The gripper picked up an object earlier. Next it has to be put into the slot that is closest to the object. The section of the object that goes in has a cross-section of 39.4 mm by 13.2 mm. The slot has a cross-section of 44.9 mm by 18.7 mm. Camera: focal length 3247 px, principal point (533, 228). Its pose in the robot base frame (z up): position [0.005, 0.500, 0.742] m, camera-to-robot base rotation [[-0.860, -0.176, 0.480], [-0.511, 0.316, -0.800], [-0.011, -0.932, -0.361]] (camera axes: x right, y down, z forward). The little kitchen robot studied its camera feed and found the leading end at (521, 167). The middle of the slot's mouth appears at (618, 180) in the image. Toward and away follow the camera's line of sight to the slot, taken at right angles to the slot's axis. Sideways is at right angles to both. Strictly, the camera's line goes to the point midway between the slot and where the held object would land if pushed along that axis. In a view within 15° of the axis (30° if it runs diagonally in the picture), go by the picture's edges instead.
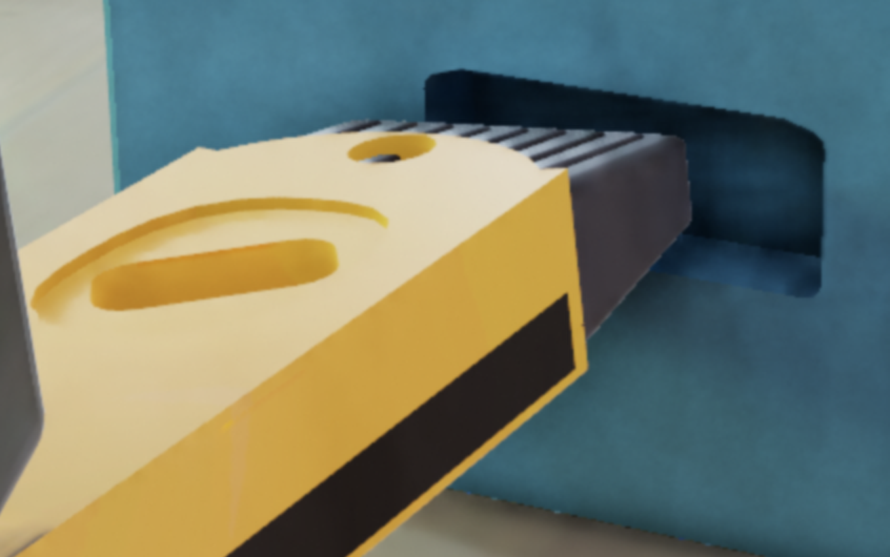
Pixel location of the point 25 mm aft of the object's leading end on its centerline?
(404, 247)
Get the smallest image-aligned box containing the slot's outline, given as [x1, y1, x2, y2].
[423, 63, 825, 301]
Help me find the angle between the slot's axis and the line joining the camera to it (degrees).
32°
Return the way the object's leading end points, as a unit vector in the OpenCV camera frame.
[0.45, -0.33, 0.83]
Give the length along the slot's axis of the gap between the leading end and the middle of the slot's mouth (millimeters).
0.1 mm
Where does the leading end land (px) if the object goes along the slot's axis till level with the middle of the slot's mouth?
(521, 167)
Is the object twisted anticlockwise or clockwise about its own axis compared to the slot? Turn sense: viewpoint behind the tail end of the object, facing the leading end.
Anticlockwise
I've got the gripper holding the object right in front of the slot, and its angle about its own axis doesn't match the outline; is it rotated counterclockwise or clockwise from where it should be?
It's rotated 6° counterclockwise from where it should be.
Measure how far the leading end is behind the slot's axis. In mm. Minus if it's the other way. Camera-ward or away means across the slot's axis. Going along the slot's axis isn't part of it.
8.7
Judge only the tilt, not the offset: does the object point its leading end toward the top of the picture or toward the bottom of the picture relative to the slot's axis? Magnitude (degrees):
0°
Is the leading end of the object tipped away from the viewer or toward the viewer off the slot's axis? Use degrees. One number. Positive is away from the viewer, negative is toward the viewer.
0
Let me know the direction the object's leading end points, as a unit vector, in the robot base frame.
[0.07, -1.00, 0.00]
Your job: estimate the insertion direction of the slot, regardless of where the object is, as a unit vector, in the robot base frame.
[0.07, -1.00, 0.00]
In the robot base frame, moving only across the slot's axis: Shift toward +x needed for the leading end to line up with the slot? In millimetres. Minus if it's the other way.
-11.0
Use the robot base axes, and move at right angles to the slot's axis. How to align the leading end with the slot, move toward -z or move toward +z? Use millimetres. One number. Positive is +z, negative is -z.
0.4
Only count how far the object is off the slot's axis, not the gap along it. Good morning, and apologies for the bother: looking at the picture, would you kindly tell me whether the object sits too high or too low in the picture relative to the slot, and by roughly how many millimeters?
Too high, by 6.8 mm
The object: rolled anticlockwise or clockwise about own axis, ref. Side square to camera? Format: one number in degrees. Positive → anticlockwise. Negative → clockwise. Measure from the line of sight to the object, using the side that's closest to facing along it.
-33
